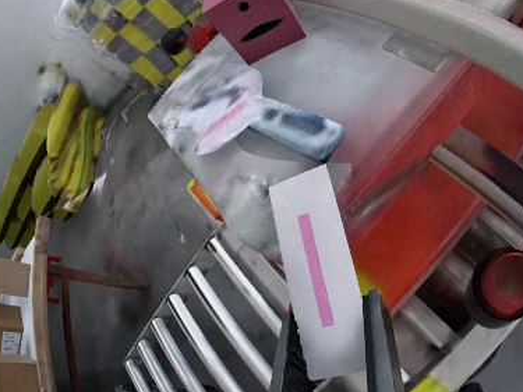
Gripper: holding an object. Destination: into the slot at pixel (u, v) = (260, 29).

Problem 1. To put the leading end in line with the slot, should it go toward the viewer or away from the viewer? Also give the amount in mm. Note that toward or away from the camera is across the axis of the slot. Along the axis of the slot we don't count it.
toward, 9.2 mm
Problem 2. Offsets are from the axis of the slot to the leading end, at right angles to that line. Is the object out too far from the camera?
Yes
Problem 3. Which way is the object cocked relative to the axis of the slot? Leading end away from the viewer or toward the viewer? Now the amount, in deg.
toward, 1.0°
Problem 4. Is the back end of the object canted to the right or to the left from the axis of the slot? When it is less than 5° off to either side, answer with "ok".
ok
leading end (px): (296, 175)
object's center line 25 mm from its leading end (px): (307, 224)
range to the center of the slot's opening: 21.8 cm
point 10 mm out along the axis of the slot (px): (262, 37)
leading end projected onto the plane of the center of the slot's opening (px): (263, 40)
